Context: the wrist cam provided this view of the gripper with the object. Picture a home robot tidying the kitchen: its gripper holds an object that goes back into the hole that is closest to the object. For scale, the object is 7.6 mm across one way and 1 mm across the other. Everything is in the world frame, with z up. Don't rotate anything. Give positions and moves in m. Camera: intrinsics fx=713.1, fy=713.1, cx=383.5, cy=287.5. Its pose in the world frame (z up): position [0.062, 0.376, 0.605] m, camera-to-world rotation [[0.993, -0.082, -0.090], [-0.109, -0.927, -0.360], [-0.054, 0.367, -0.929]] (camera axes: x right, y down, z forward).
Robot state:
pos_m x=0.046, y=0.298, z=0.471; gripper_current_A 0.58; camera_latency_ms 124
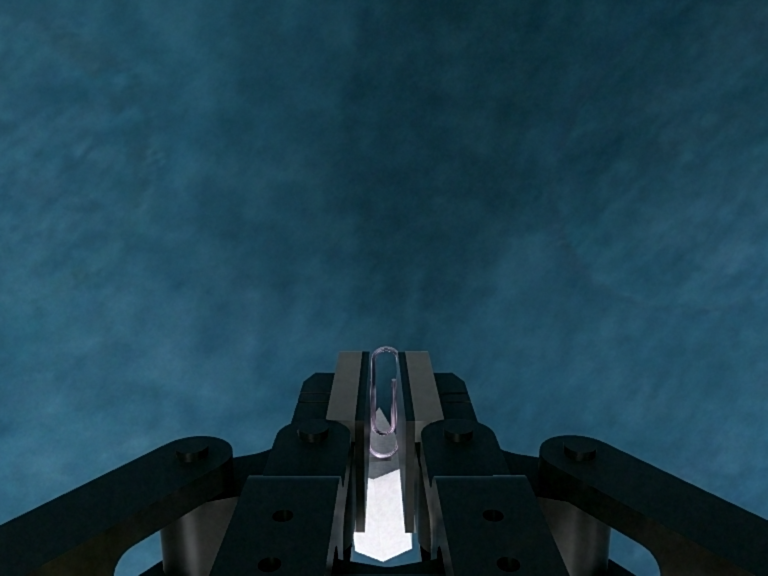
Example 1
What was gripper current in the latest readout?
0.58 A

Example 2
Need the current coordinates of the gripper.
x=0.046, y=0.298, z=0.471
